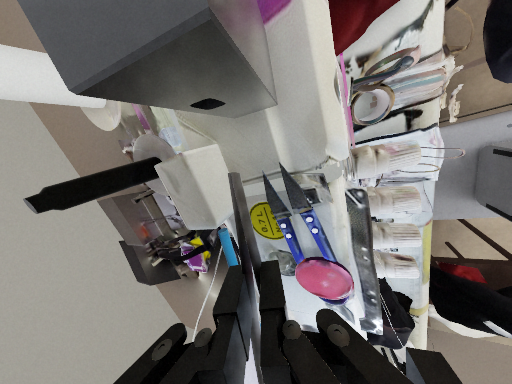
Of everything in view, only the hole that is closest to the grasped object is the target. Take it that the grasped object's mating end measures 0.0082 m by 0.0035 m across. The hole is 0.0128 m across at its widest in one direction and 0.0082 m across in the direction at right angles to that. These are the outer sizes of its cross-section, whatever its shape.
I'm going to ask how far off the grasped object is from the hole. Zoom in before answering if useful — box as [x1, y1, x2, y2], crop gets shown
[100, 50, 320, 270]
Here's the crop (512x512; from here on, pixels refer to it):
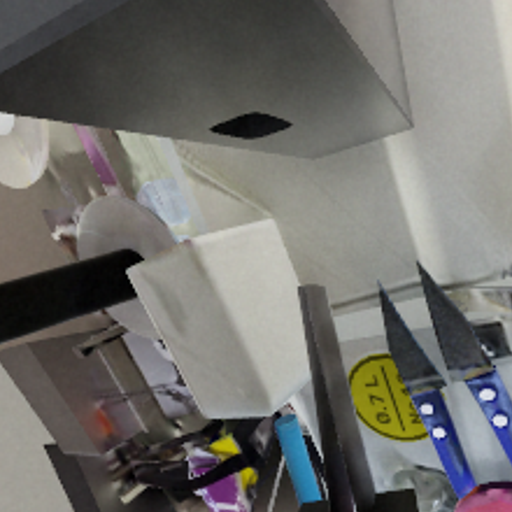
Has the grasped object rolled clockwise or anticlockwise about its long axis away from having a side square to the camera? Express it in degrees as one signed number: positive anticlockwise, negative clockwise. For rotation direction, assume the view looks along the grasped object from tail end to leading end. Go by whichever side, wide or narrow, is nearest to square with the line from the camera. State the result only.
24
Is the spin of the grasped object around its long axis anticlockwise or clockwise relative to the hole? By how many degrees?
1° clockwise
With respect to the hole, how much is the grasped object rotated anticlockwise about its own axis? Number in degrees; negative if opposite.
-1
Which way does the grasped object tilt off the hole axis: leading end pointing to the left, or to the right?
Right
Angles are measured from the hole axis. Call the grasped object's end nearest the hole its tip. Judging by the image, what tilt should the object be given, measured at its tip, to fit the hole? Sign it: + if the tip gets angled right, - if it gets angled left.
-6°
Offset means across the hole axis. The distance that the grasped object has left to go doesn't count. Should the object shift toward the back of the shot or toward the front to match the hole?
Toward the front
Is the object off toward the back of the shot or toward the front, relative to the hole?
Toward the back
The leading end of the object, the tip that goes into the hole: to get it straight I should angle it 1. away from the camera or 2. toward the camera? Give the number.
2
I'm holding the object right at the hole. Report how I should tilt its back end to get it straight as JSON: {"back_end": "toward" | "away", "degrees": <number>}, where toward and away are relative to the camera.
{"back_end": "away", "degrees": 18}
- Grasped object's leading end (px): (312, 286)
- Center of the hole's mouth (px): (253, 127)
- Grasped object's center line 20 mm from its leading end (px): (334, 400)
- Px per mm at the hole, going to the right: 7.1
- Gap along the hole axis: 24.5 mm
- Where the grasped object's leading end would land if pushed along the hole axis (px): (265, 128)
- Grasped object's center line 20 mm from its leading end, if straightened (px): (342, 387)
